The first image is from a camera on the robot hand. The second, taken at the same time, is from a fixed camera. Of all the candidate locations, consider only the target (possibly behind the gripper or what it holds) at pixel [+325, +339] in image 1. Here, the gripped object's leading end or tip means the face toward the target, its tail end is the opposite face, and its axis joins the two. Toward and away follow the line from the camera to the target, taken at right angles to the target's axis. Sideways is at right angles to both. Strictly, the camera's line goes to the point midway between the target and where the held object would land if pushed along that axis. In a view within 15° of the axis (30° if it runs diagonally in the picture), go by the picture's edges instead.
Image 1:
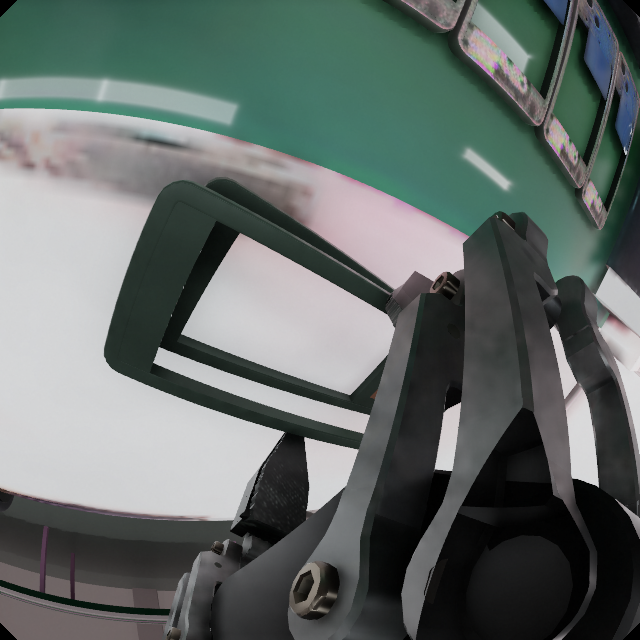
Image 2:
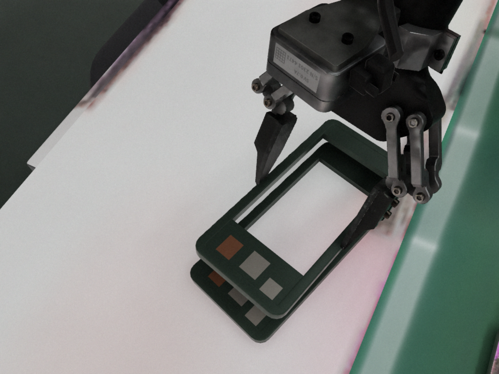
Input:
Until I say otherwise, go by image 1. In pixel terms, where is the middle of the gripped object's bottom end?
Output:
(321, 360)
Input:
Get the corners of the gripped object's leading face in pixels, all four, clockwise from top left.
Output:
(174, 170), (480, 354), (396, 450), (105, 355)
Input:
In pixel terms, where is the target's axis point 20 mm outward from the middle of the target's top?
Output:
(340, 366)
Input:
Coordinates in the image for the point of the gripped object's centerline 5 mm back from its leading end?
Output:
(324, 366)
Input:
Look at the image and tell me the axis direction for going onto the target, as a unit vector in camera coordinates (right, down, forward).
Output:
[-0.31, -0.54, 0.78]
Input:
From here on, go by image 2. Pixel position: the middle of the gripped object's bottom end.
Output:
(307, 208)
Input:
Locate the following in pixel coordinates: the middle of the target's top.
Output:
(298, 229)
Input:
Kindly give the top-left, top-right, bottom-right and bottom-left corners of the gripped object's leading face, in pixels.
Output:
(190, 249), (329, 121), (408, 171), (277, 324)
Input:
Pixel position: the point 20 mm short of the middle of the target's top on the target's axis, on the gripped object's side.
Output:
(299, 218)
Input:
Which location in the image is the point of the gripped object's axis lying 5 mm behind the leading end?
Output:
(308, 204)
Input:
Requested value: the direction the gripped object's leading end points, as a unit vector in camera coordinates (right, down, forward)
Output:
[-0.06, 0.57, 0.82]
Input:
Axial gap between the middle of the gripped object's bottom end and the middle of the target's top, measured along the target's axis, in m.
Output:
0.0196 m
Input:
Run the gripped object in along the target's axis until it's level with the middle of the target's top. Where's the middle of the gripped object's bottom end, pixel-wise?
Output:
(306, 220)
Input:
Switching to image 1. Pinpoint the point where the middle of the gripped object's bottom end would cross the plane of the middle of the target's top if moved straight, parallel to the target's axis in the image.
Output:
(308, 333)
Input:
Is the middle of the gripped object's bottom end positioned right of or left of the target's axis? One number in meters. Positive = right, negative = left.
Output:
-0.0061
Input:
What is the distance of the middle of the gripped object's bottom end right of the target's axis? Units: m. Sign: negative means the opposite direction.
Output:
-0.0061
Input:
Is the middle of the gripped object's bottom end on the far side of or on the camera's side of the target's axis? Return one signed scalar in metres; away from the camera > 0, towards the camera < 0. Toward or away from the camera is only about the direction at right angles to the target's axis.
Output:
-0.0085
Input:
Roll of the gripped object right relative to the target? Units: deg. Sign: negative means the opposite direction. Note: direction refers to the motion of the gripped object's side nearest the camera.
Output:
-3.5
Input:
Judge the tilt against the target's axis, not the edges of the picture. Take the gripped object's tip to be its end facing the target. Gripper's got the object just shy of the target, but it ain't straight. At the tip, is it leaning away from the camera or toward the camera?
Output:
Away
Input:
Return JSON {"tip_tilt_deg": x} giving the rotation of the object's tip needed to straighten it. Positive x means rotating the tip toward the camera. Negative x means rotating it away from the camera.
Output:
{"tip_tilt_deg": 8.1}
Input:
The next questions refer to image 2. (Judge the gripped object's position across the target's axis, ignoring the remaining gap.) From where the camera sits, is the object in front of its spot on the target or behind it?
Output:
behind
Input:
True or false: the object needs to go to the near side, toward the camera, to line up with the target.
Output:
True
